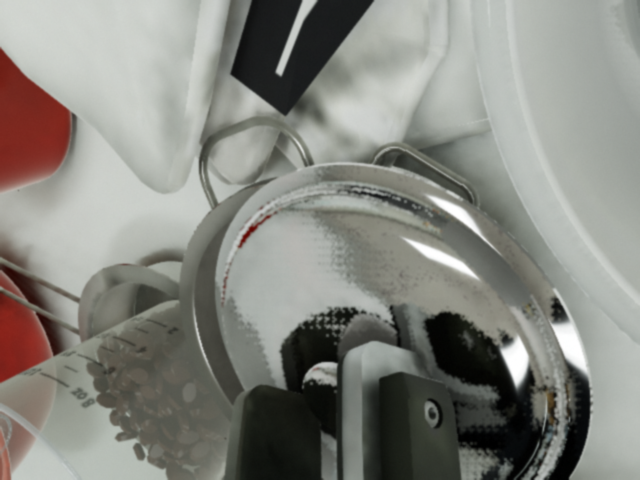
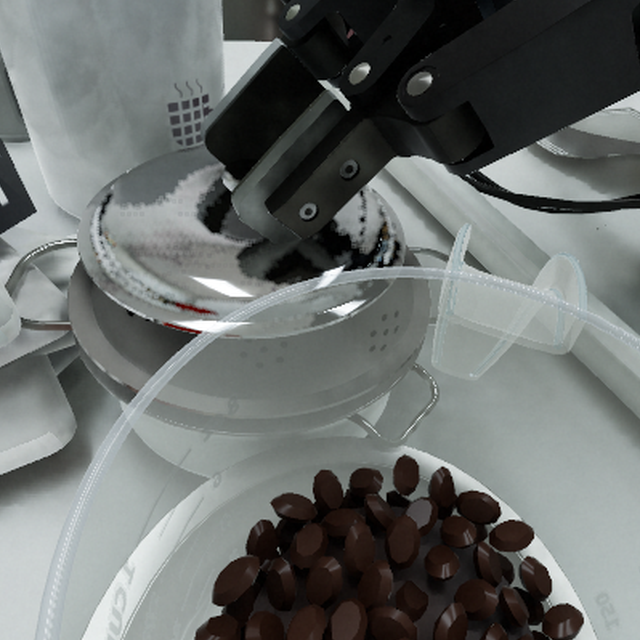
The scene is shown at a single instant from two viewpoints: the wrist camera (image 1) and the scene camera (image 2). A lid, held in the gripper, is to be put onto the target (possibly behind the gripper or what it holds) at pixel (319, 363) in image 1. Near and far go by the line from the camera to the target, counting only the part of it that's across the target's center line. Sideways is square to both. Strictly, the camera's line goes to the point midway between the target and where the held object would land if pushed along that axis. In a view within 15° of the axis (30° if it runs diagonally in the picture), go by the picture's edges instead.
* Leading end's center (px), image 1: (371, 358)
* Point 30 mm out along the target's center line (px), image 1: (251, 435)
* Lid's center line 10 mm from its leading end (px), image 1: (351, 381)
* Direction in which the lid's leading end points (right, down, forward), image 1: [0.53, -0.37, 0.76]
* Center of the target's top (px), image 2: (264, 272)
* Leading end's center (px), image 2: (253, 224)
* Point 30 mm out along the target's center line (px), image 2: (264, 179)
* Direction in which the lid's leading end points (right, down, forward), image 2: [-0.16, 0.70, 0.69]
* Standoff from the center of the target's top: 3 mm
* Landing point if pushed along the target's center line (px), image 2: (253, 233)
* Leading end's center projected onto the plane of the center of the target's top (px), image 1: (377, 350)
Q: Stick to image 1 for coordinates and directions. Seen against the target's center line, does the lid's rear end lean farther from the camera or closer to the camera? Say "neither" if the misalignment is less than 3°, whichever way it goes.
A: neither
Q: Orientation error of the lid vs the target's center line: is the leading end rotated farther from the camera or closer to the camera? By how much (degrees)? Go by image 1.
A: 1° closer
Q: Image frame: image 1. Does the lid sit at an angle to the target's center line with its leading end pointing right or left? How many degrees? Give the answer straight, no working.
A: 1° right
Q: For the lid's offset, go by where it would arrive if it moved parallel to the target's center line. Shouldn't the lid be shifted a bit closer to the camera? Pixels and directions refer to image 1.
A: No
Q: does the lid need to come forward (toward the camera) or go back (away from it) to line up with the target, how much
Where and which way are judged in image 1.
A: back, 18 mm
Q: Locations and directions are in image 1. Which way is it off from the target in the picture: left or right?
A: Right
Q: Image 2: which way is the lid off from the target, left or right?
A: left
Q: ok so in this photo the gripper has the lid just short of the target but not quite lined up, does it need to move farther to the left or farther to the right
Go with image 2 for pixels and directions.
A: farther to the right
